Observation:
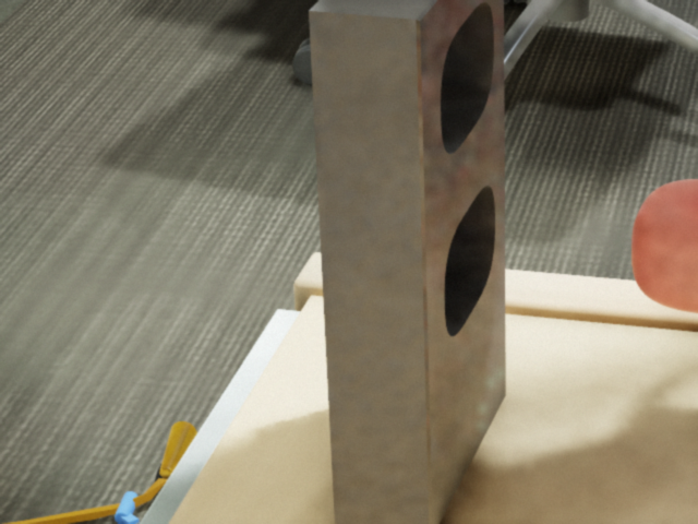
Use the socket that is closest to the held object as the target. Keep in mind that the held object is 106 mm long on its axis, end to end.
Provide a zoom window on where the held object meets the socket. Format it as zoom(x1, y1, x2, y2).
zoom(298, 50, 698, 450)
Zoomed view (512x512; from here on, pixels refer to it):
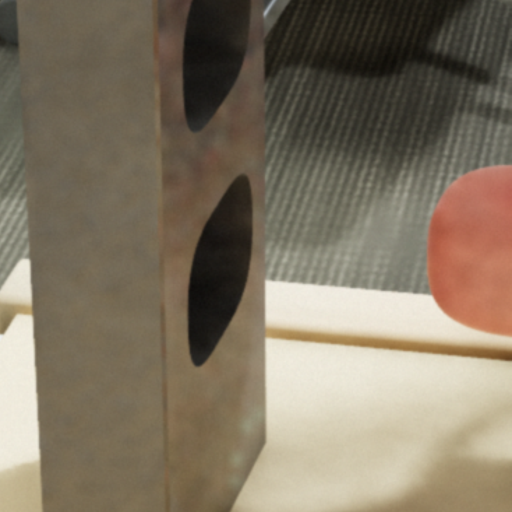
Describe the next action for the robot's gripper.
Move the held object 8 mm toward the bottom of the picture and 6 mm to the far side. Then slide it straight in.
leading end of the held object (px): (430,239)
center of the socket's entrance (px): (221,268)
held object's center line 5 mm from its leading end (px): (461,243)
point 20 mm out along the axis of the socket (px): (339,282)
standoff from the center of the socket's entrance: 35 mm
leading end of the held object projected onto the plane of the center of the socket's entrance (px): (218,216)
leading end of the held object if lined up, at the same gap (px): (430,293)
